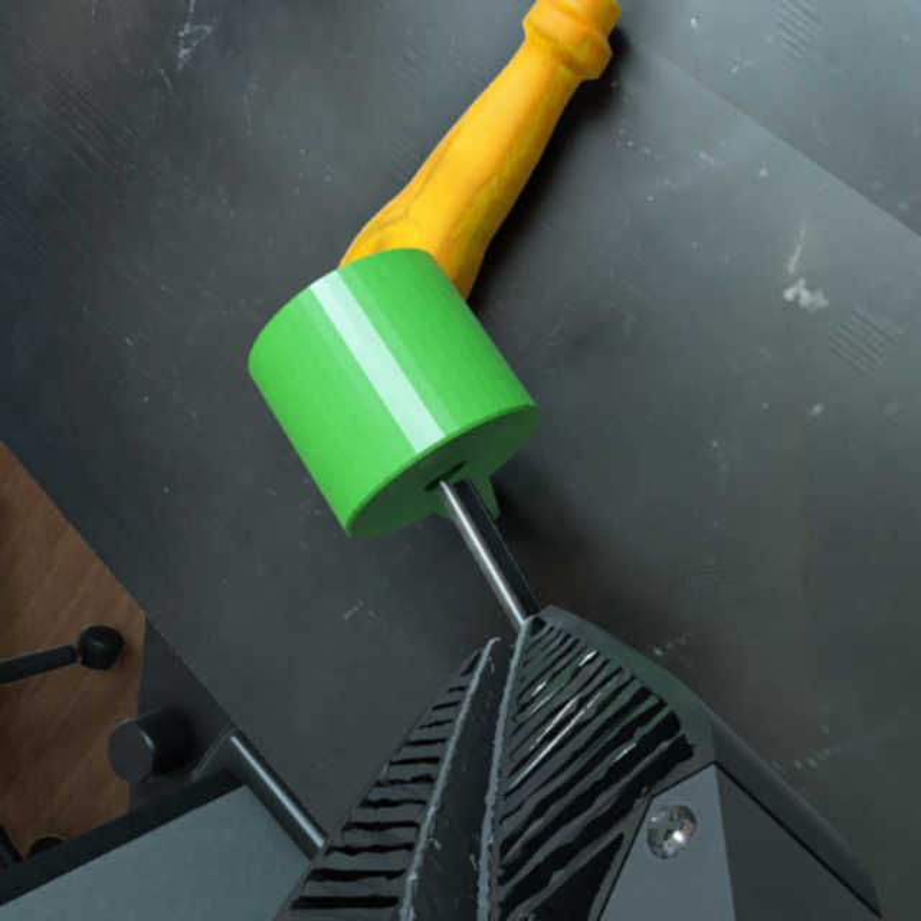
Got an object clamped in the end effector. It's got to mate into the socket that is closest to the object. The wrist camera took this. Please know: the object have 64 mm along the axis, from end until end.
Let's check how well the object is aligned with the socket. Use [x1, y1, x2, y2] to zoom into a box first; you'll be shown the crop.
[370, 410, 610, 650]
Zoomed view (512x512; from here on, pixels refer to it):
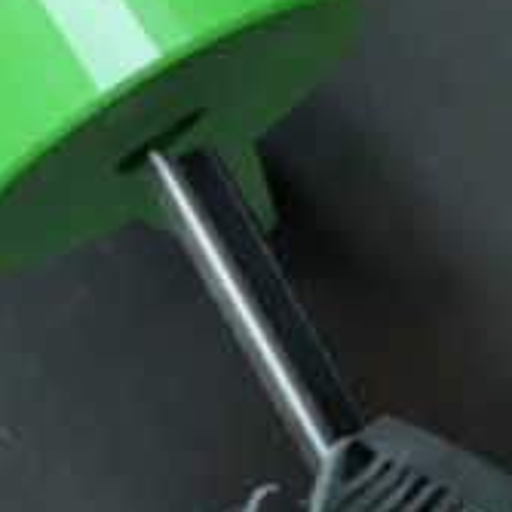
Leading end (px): (169, 144)
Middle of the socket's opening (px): (163, 142)
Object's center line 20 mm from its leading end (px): (313, 397)
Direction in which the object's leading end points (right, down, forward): [-0.48, -0.84, 0.24]
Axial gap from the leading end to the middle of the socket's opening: 2.6 mm
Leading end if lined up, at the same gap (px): (182, 171)
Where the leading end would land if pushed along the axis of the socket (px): (149, 113)

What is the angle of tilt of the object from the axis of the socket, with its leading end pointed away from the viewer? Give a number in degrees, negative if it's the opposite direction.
0

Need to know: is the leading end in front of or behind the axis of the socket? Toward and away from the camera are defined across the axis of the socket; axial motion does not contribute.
In front

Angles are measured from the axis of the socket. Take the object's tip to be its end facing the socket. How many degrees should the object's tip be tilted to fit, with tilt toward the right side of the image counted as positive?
-3°

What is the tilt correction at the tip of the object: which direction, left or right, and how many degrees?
Left, 3°
